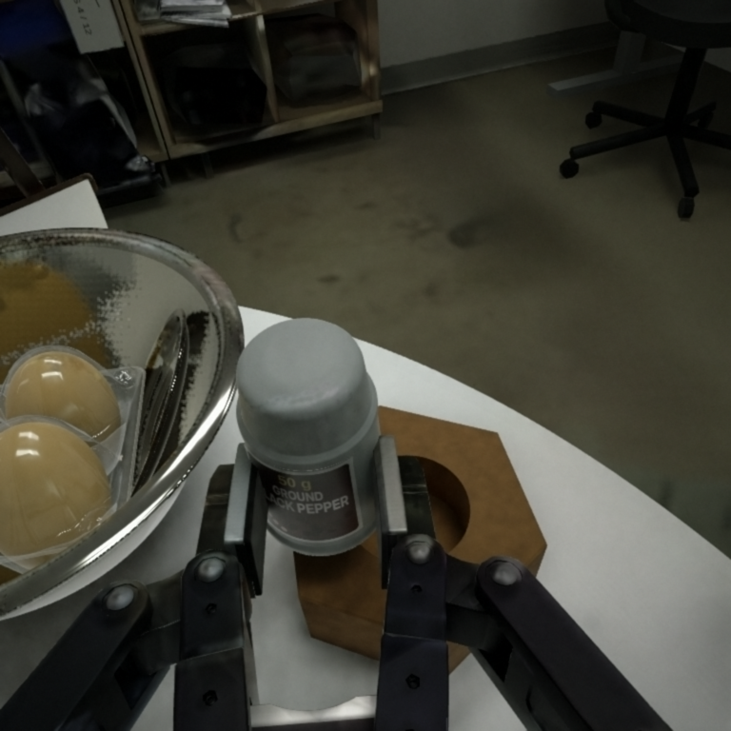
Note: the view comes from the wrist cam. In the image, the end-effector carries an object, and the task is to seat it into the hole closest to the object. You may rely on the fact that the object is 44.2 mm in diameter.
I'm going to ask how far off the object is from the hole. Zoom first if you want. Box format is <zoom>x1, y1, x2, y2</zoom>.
<zoom>100, 280, 520, 700</zoom>
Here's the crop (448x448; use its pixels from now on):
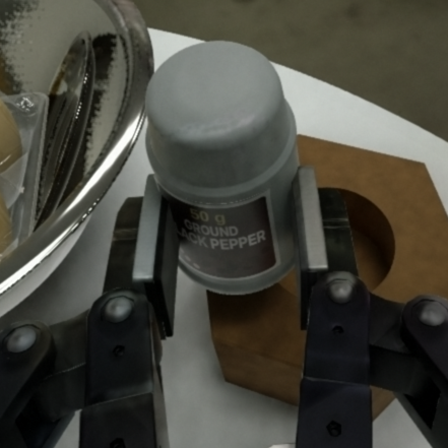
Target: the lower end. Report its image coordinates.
(239, 226)
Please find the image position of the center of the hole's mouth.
(328, 241)
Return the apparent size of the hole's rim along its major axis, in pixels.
132
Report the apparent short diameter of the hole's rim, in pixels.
116
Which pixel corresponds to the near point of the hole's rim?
(337, 304)
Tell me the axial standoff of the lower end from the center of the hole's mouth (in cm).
2.36
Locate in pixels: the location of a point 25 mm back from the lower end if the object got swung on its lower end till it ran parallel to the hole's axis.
(230, 178)
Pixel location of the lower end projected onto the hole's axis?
(328, 203)
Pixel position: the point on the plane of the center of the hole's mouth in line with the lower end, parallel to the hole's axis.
(246, 263)
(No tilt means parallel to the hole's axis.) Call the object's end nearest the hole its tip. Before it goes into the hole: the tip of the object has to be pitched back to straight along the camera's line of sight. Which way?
Toward the lens
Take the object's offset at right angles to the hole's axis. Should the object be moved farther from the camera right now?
Yes
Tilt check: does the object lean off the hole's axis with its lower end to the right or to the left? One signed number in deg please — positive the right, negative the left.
-1
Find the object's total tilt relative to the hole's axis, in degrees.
5
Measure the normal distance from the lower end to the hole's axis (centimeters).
2.93
